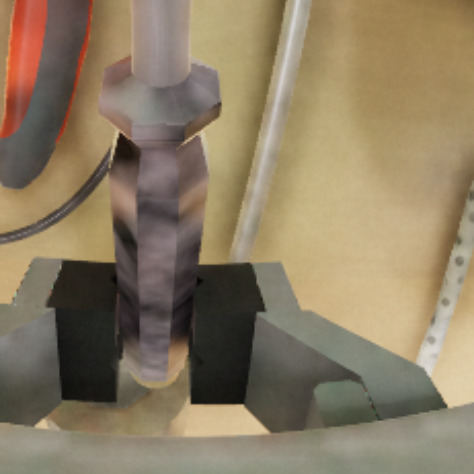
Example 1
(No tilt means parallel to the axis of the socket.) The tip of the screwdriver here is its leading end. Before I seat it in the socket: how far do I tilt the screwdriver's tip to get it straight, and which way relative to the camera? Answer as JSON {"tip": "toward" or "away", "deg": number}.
{"tip": "toward", "deg": 4}
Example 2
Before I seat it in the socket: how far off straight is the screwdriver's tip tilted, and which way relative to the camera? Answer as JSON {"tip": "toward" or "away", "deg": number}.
{"tip": "away", "deg": 4}
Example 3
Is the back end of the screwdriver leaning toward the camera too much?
Yes
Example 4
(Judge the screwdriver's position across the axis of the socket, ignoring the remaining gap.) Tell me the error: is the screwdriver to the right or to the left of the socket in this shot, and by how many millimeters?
To the right, 8.6 millimeters
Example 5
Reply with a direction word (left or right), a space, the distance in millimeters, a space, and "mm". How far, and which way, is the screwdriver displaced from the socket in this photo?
right 8.6 mm
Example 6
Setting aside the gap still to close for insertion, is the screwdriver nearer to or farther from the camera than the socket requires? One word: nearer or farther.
nearer
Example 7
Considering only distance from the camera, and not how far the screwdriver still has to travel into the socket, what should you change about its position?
Move it farther from the camera
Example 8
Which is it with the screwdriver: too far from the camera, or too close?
Too close to the camera, 1.4 mm.
